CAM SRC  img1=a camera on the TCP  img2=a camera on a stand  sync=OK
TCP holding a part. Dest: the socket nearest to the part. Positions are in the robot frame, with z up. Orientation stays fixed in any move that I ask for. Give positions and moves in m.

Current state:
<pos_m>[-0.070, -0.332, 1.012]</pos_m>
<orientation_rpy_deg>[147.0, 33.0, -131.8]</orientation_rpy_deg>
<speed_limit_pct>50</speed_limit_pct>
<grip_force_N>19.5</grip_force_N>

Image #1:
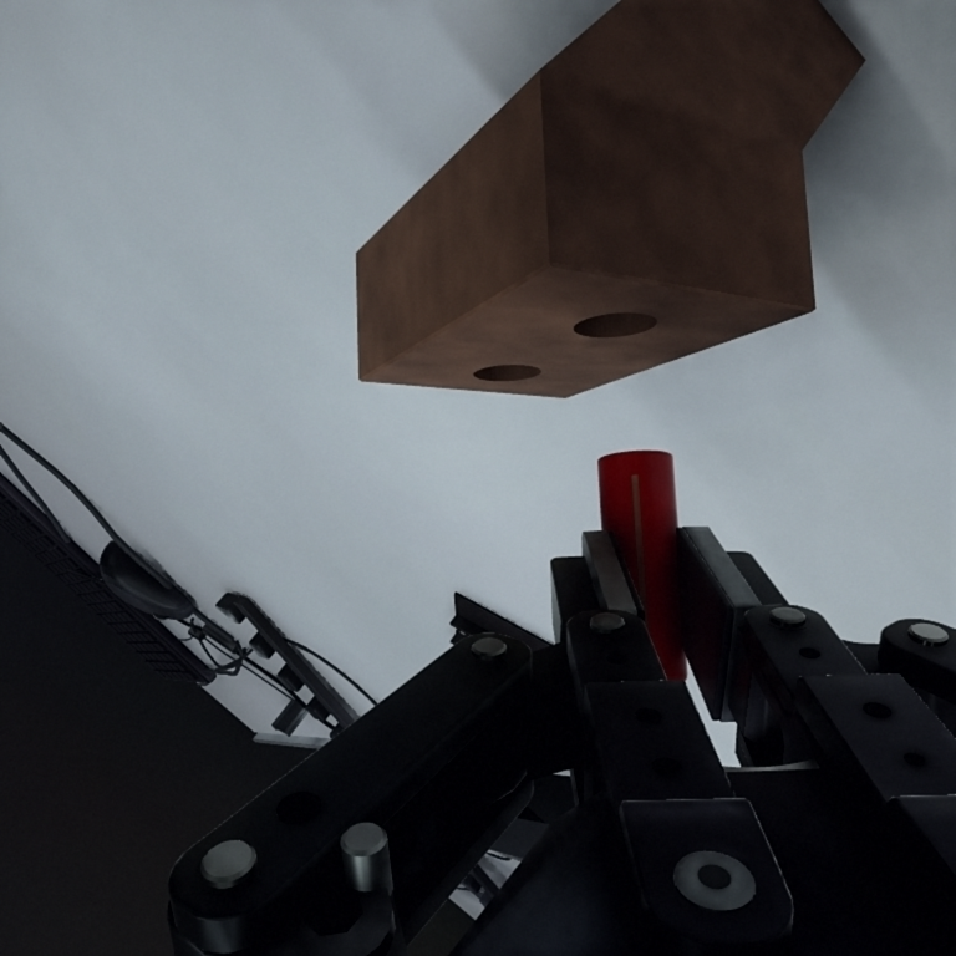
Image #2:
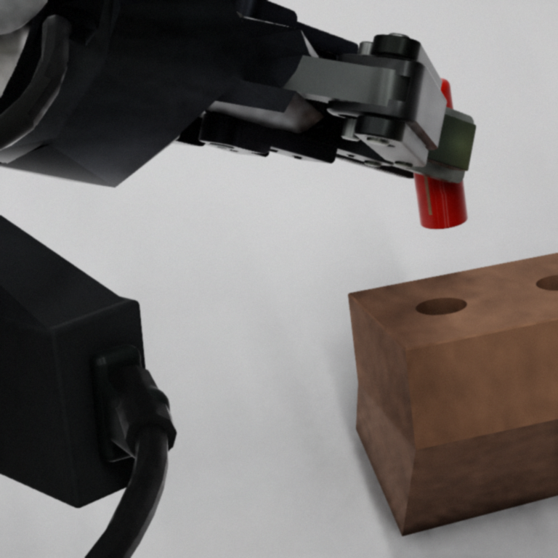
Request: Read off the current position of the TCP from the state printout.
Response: [-0.070, -0.332, 1.012]
